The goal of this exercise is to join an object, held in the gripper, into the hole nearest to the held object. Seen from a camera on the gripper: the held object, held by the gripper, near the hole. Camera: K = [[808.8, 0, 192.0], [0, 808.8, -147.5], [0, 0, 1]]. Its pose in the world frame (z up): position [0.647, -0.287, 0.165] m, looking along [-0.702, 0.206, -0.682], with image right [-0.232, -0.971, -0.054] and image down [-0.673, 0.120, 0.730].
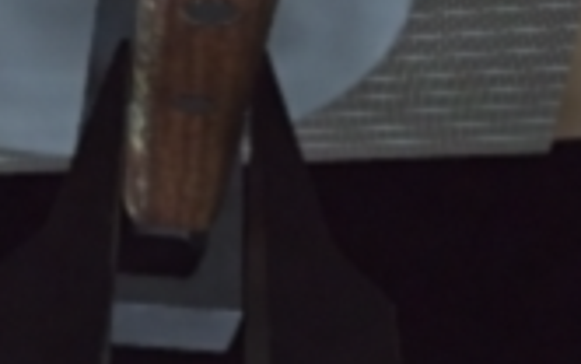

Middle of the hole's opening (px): [152, 233]
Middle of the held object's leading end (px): [173, 198]
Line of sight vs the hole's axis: 18 deg
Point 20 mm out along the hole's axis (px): [156, 200]
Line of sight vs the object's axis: 15 deg
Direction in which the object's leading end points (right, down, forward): [-0.07, 0.62, 0.78]
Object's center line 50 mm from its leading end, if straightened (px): [193, 78]
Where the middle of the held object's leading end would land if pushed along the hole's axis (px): [167, 236]
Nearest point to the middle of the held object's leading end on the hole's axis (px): [157, 193]
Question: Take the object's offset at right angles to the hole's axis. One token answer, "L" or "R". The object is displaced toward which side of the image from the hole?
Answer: R
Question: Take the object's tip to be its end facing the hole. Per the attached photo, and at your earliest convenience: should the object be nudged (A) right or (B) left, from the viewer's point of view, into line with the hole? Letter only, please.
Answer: B
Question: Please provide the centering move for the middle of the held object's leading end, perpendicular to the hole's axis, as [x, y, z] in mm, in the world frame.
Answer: [1.0, 3.2, -0.5]
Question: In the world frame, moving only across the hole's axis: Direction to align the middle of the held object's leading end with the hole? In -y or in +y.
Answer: +y
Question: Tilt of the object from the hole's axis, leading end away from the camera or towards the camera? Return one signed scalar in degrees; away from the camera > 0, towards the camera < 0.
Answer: 5
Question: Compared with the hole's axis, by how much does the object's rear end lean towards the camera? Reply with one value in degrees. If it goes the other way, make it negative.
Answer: 5
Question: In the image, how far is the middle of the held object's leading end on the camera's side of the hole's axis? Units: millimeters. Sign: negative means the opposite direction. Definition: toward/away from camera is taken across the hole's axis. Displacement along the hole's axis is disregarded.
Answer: 0.3
